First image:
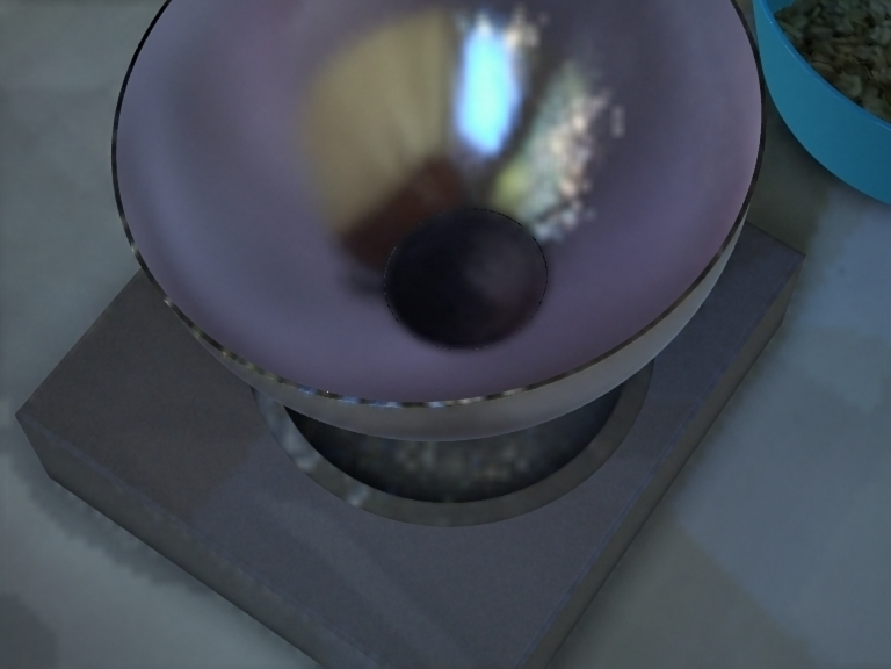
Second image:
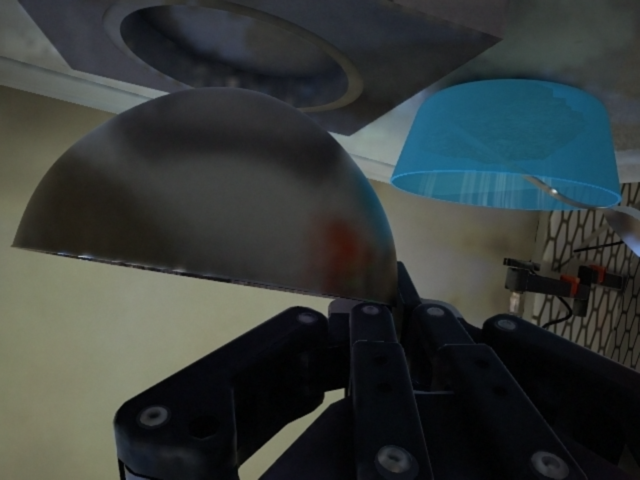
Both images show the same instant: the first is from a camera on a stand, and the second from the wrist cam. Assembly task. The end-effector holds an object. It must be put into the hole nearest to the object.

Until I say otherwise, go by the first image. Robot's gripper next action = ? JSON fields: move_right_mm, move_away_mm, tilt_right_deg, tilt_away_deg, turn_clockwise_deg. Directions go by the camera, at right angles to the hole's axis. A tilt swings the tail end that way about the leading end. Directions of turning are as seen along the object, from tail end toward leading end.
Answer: {"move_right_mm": -3.8, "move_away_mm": -5.9, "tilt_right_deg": 6, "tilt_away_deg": -2, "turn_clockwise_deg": 0}
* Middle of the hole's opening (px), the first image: [449, 332]
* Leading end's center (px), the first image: [467, 278]
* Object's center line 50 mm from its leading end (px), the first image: [440, 150]
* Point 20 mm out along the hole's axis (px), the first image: [449, 290]
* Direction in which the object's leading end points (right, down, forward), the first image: [0.11, 0.47, 0.88]
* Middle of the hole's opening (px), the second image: [239, 68]
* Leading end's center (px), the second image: [252, 110]
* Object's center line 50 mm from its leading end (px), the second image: [226, 244]
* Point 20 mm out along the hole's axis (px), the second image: [229, 122]
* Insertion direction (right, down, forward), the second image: [0.17, -0.99, 0.02]
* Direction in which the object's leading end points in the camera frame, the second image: [0.16, -0.98, 0.14]
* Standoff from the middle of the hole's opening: 14 mm
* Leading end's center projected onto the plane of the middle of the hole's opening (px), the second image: [258, 73]
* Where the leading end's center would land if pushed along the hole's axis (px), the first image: [466, 307]
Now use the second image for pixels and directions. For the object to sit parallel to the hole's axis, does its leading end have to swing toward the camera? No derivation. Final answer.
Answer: Yes
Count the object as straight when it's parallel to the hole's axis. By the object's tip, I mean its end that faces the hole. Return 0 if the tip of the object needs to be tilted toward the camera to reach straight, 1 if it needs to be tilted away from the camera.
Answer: 0
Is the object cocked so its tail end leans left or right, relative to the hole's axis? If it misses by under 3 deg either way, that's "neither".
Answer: neither
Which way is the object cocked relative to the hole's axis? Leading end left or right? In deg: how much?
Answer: Right, 1 deg
